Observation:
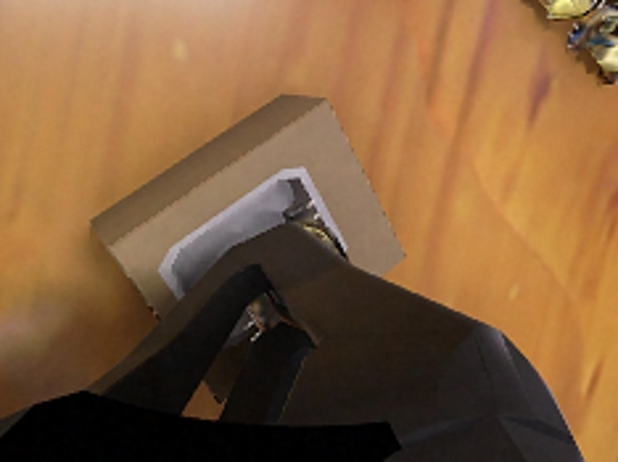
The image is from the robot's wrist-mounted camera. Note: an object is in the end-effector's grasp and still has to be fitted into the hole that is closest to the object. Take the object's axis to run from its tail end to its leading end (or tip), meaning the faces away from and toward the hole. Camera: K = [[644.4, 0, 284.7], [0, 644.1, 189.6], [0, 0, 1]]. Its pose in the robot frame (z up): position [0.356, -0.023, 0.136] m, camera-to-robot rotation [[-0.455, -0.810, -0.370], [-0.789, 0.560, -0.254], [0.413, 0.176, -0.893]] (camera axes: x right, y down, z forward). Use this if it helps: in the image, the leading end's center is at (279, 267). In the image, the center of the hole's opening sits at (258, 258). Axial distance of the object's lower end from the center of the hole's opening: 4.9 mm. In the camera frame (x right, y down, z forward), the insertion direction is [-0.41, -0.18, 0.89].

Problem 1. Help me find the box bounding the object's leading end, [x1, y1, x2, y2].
[205, 191, 342, 344]

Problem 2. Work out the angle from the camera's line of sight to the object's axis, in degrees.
33.8 degrees

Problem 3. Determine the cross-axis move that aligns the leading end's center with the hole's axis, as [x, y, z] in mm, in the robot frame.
[1.7, 1.5, 0.0]

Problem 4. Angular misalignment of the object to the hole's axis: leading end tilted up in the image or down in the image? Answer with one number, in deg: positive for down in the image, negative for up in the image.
5.1

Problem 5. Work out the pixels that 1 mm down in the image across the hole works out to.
4.9

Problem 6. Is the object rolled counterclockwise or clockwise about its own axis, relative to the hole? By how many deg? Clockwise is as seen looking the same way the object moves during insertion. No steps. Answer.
counterclockwise, 0.7 degrees

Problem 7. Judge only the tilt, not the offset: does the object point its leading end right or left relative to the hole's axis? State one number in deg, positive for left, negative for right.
8.2

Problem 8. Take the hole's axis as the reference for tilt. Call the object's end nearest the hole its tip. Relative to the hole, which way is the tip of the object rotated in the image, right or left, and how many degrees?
Left, 8.2 degrees

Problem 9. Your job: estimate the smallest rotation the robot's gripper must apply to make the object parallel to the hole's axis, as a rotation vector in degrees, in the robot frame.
[-10, 0, 0]

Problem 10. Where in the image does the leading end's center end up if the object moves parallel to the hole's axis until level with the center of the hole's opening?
(269, 260)

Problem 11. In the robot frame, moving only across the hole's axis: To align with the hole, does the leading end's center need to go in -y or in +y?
+y

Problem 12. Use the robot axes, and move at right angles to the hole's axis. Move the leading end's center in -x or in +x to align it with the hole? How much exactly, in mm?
+x, 1.7 mm

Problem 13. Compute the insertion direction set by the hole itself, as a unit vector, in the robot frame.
[0.00, 0.00, -1.00]

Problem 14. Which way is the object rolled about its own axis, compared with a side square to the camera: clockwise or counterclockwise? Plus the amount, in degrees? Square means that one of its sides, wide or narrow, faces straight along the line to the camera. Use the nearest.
clockwise, 34.6 degrees

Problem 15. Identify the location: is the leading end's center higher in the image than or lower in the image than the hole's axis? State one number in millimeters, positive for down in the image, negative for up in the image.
0.7
